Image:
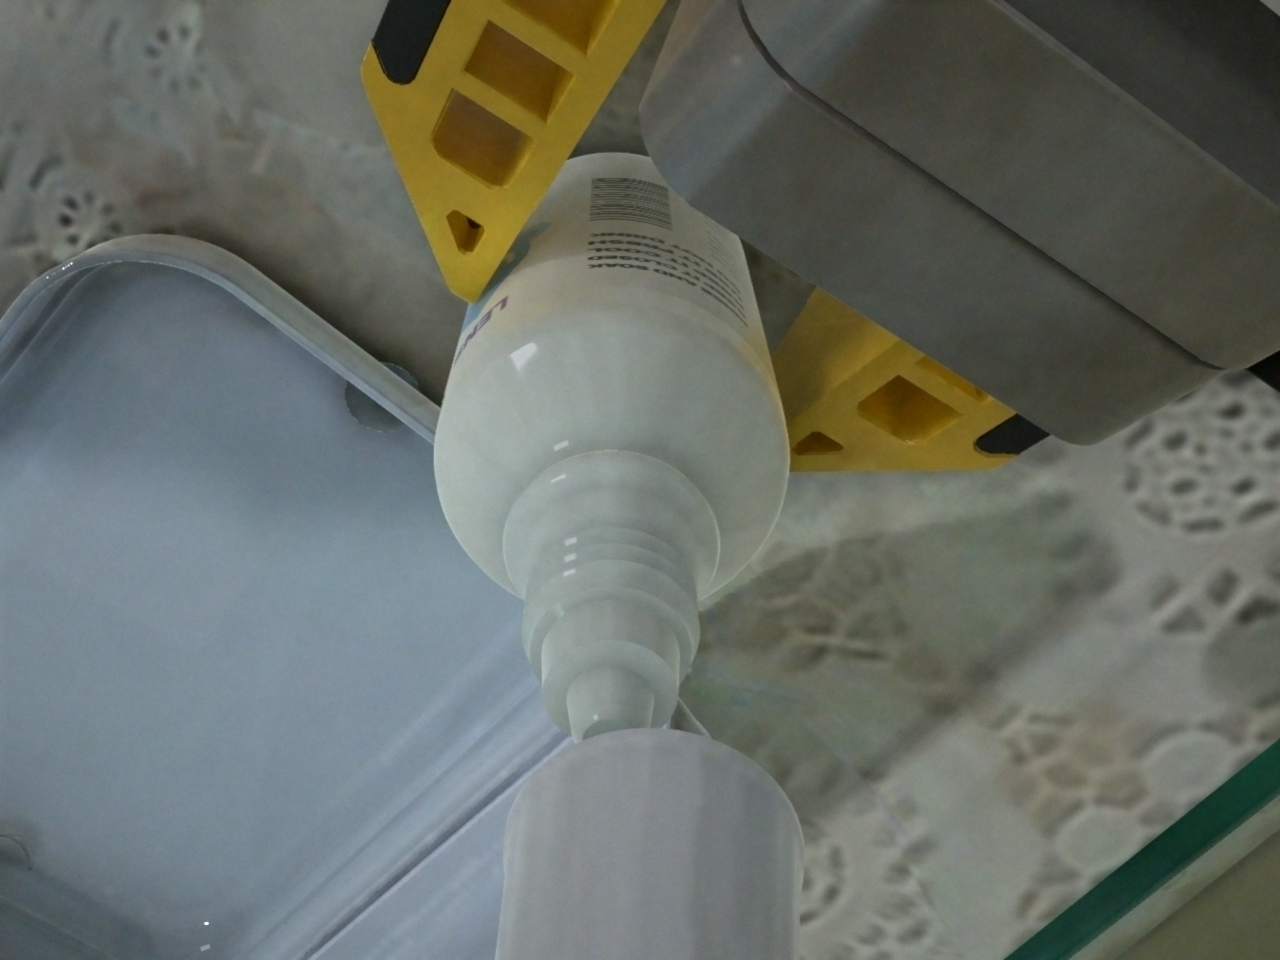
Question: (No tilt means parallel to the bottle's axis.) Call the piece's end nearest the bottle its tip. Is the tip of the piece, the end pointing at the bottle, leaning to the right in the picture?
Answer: Yes

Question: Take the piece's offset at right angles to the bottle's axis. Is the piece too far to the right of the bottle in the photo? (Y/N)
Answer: Y

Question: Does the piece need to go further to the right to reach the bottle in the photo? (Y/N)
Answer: N

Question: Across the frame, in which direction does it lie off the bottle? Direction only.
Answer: right

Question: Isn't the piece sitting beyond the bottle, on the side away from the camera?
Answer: Yes

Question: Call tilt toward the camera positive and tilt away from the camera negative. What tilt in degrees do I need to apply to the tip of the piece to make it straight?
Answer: +6°

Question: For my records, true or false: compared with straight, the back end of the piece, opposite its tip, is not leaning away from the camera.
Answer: True

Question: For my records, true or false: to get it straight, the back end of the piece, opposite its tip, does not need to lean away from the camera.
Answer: False
